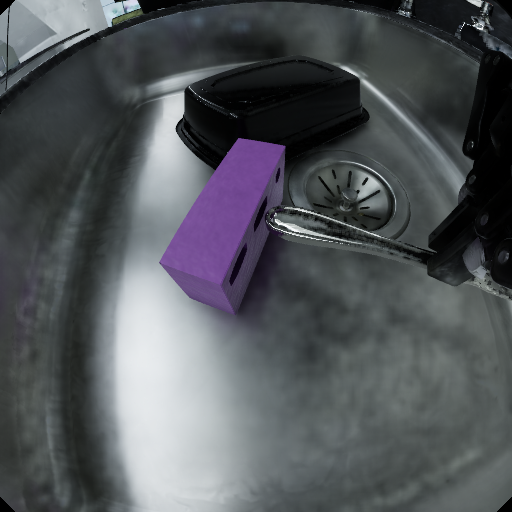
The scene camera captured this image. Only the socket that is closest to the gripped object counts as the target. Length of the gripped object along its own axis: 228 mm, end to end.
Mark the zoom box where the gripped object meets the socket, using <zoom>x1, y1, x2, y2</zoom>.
<zoom>220, 140, 390, 310</zoom>
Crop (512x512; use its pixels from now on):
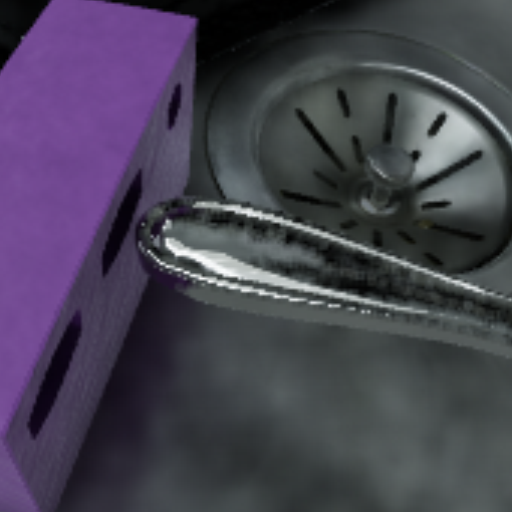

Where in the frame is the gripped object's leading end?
[139, 230]

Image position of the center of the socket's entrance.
[123, 221]

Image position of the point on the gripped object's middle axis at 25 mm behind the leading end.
[269, 261]

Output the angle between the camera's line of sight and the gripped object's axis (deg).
70

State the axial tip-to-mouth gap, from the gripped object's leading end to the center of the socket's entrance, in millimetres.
3.4

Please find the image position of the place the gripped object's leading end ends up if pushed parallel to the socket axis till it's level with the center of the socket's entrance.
[122, 226]

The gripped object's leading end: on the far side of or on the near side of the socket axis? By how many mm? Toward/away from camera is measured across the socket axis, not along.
Hard to tell from this view: somewhere between 1.0 mm to the near side and 9.0 mm to the far side. A closer look or another angle would help.

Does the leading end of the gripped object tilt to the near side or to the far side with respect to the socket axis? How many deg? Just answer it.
8° to the far side

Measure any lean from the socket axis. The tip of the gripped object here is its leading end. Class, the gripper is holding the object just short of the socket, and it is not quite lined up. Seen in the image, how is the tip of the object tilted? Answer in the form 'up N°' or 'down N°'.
down 2°

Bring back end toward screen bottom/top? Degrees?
Toward screen bottom, 2°
